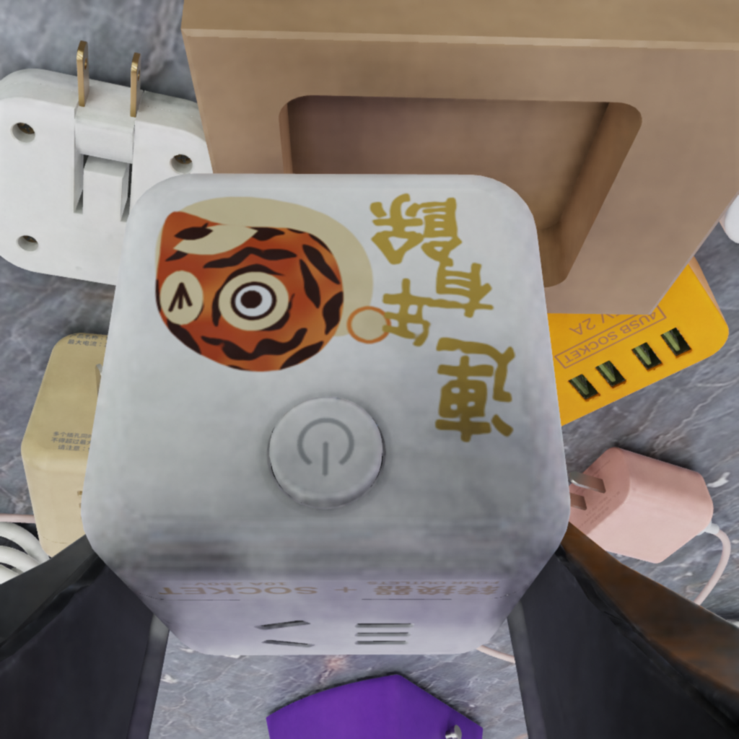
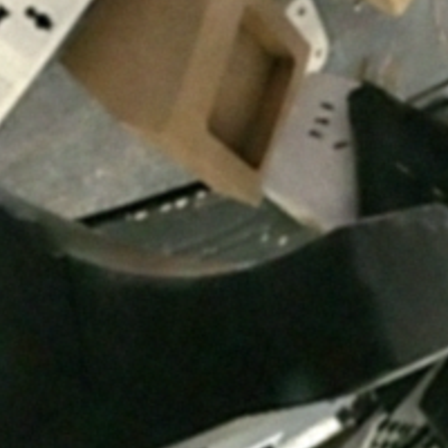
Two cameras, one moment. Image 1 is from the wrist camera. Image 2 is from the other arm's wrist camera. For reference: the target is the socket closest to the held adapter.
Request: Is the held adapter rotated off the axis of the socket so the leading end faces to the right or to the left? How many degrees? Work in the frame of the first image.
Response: Left, 1°

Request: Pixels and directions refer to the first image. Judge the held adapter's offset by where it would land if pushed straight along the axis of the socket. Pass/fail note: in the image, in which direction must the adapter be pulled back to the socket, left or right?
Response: Right

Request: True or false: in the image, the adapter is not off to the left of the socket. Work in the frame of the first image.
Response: False

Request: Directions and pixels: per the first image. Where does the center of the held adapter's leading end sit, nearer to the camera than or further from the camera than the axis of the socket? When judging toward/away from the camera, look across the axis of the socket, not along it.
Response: Nearer

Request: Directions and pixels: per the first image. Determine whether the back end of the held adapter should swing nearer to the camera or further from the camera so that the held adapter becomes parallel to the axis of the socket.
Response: Further

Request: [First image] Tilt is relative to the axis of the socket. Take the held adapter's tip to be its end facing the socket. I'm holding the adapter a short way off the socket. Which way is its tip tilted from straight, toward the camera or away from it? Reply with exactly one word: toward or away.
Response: away
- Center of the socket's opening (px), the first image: (443, 208)
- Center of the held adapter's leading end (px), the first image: (336, 275)
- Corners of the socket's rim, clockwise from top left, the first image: (275, 94), (652, 103), (561, 288), (294, 283)
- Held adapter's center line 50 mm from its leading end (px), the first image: (332, 568)
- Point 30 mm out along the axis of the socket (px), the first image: (449, 345)
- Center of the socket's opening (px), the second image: (255, 91)
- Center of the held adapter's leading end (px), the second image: (300, 146)
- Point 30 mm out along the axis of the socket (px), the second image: (304, 101)
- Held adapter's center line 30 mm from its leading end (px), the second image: (349, 165)
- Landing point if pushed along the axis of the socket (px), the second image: (262, 136)
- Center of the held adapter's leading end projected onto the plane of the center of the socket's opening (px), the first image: (338, 160)

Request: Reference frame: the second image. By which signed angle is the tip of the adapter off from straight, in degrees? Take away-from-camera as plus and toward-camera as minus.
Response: +2°

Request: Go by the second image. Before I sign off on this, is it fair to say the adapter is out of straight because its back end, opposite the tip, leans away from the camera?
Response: No

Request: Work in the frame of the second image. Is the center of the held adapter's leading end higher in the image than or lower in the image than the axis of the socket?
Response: Lower
